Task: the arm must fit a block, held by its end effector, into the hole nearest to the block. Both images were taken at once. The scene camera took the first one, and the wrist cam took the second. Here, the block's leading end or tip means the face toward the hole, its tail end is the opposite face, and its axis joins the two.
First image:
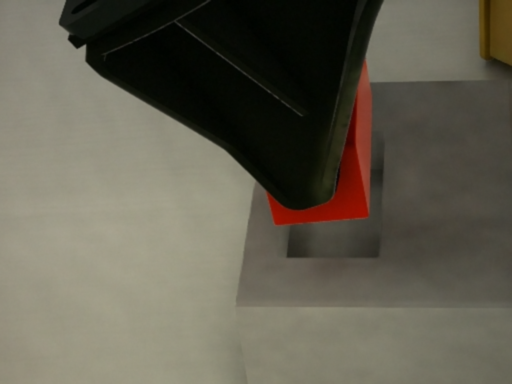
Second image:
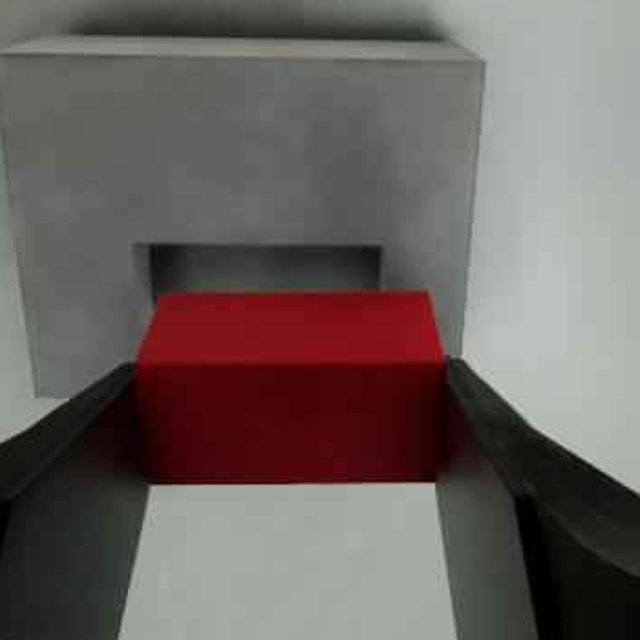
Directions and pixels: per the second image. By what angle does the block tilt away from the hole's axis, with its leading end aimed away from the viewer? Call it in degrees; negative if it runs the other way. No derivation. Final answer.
-5
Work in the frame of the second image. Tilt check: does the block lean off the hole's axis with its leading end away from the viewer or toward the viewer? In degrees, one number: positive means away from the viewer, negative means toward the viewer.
-5
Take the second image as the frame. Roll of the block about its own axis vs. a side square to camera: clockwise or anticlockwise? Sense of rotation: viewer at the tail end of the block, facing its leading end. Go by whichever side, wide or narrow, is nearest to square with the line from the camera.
anticlockwise
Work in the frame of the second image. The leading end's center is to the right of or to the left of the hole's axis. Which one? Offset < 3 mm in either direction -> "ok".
right
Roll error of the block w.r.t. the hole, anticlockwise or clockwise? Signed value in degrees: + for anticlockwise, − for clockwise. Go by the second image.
1
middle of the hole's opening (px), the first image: (333, 191)
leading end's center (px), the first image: (325, 159)
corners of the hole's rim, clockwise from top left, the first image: (292, 132), (385, 131), (379, 257), (276, 257)
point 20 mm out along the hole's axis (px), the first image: (328, 138)
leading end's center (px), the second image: (296, 347)
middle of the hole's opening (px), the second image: (260, 305)
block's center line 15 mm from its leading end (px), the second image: (294, 391)
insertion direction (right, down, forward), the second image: [-0.01, -0.37, 0.93]
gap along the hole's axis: 19 mm
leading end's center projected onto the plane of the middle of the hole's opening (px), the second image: (299, 307)
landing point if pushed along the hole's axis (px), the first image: (330, 211)
